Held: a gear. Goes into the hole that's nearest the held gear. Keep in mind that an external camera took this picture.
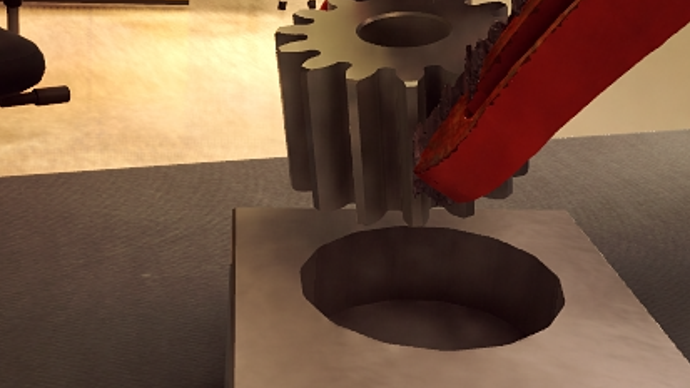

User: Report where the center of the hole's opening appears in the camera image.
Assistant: x=434, y=280
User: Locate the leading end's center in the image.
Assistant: x=410, y=162
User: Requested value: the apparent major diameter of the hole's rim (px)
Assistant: 265
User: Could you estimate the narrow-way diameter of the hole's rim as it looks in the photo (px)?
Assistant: 122
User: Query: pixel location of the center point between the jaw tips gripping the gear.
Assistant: x=377, y=141
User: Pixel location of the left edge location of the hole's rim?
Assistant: x=300, y=268
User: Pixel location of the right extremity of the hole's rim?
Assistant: x=564, y=291
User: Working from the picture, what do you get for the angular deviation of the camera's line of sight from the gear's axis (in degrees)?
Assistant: 60
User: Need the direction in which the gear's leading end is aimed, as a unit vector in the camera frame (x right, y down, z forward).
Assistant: [-0.02, 0.89, 0.45]
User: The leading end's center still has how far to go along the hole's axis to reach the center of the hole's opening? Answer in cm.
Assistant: 1.38 cm
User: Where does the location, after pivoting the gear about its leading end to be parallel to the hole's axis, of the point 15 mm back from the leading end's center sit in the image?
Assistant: x=418, y=80
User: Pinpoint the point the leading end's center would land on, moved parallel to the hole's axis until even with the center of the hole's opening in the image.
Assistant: x=403, y=233
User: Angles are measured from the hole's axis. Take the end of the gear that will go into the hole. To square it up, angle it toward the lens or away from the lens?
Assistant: Toward the lens
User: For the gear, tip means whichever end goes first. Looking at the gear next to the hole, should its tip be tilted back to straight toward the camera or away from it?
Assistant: Its tip should be tilted back toward the camera.
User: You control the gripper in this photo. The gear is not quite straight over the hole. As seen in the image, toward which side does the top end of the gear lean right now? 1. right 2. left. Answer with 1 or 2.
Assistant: 2
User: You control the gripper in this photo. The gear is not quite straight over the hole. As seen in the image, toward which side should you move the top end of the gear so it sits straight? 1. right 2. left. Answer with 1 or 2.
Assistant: 1
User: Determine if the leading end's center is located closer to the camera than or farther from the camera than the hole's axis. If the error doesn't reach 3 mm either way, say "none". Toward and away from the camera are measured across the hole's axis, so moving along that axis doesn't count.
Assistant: farther
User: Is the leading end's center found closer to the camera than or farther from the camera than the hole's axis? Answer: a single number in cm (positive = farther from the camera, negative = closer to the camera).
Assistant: 1.75
